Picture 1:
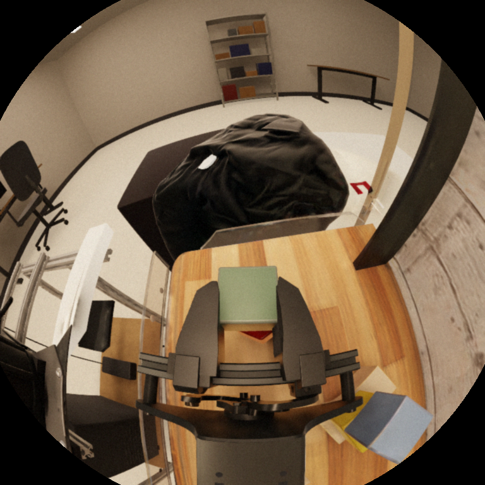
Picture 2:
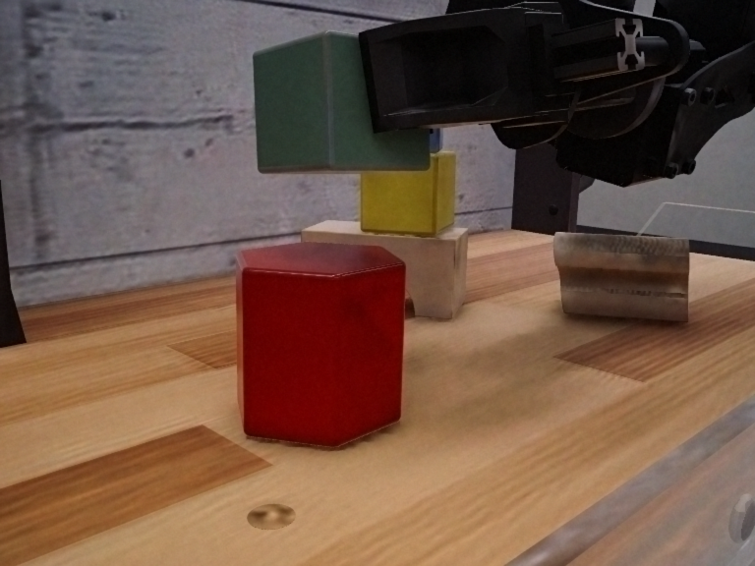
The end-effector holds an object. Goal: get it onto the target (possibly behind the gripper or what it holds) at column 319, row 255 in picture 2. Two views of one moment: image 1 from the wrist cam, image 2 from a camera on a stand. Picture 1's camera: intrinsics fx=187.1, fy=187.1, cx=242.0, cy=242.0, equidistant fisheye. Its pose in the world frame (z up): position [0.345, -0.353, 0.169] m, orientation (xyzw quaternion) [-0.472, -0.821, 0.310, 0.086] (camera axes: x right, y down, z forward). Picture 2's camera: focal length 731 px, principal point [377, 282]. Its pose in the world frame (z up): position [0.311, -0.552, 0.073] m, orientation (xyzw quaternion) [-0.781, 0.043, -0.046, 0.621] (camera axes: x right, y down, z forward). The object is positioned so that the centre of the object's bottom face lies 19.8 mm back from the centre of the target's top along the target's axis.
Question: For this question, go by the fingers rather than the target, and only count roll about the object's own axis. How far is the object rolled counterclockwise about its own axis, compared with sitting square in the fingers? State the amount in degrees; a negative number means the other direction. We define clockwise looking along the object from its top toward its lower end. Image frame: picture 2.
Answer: 0
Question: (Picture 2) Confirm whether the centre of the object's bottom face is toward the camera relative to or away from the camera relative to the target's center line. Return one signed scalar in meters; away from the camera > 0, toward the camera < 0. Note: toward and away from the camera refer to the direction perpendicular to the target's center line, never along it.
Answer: -0.0010
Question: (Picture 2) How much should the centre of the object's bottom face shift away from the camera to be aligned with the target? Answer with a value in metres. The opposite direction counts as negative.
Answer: 0.0010
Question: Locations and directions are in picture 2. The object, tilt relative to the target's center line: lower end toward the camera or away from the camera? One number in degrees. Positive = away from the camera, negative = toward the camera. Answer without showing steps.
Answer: -6
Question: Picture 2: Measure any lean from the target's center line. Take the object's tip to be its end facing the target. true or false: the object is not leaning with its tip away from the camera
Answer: true
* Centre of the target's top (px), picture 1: [257, 310]
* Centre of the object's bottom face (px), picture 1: [248, 307]
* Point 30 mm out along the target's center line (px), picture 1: [253, 296]
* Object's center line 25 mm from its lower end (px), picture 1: [247, 295]
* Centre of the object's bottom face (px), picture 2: [343, 172]
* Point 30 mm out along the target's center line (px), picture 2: [319, 127]
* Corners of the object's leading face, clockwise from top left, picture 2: [255, 174], [330, 170], [432, 171], [353, 174]
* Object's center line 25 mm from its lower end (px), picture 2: [340, 61]
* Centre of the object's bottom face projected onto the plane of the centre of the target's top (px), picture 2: [342, 256]
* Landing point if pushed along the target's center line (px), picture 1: [252, 315]
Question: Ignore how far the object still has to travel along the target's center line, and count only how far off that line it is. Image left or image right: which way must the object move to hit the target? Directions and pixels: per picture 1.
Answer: Image right
